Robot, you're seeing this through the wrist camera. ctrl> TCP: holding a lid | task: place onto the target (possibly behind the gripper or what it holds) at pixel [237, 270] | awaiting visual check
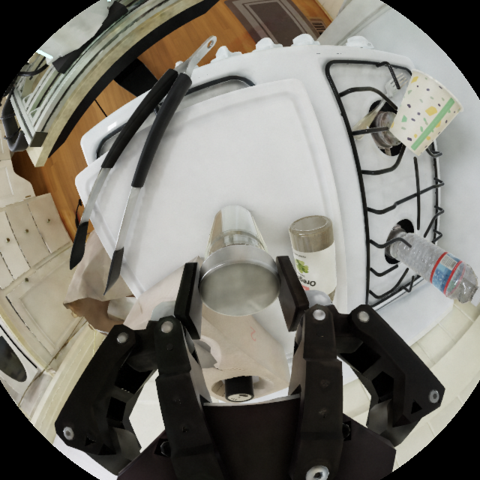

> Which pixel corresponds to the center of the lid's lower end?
[238, 276]
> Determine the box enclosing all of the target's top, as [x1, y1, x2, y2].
[205, 240, 269, 295]
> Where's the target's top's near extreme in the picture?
[234, 240]
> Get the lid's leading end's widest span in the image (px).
78 px
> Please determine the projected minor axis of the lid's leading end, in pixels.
56 px
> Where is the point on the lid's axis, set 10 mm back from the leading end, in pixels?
[239, 289]
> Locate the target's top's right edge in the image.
[269, 267]
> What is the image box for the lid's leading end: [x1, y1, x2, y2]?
[199, 244, 276, 301]
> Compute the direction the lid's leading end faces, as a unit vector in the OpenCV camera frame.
[-0.07, -0.54, 0.84]
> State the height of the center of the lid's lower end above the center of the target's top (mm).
6.5 mm
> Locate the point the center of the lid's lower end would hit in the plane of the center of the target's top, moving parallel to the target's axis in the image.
[238, 270]
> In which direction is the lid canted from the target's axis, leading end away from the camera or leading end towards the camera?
towards
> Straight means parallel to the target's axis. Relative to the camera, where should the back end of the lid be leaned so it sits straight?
Toward the camera
